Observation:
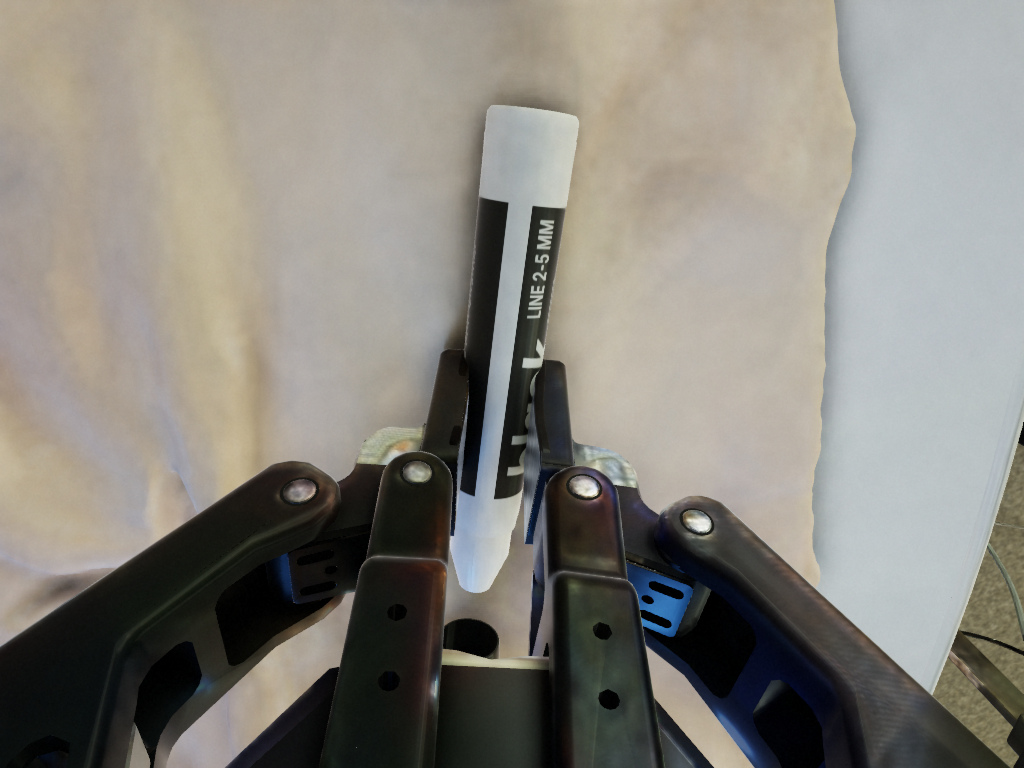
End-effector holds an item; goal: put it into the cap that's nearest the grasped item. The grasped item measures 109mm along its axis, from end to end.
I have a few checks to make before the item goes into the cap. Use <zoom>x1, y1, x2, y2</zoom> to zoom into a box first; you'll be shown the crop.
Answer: <zoom>350, 420, 680, 750</zoom>
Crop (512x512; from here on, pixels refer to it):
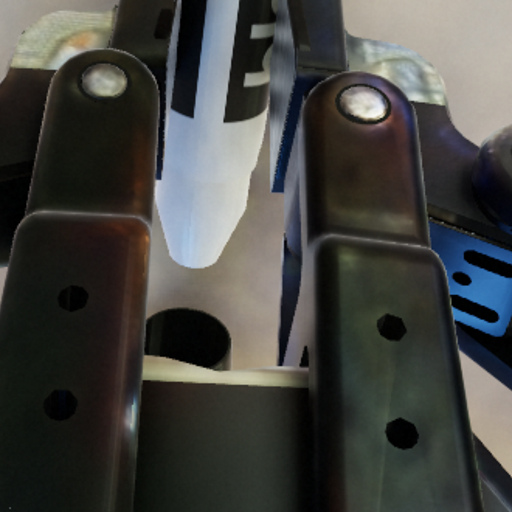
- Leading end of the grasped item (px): [194, 252]
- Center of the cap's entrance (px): [184, 339]
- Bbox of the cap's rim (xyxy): [140, 308, 229, 371]
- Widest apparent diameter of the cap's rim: 89 px
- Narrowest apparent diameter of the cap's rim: 62 px
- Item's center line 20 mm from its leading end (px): [207, 143]
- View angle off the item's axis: 53 degrees
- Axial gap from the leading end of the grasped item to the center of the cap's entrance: 16 mm
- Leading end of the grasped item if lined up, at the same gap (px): [194, 257]
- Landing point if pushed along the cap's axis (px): [184, 332]

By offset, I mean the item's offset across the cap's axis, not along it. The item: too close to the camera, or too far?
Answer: Too far

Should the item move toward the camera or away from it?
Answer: toward

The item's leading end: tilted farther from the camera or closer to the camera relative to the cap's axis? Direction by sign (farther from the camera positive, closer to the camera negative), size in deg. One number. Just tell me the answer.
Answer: 1
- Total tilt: 1 degree
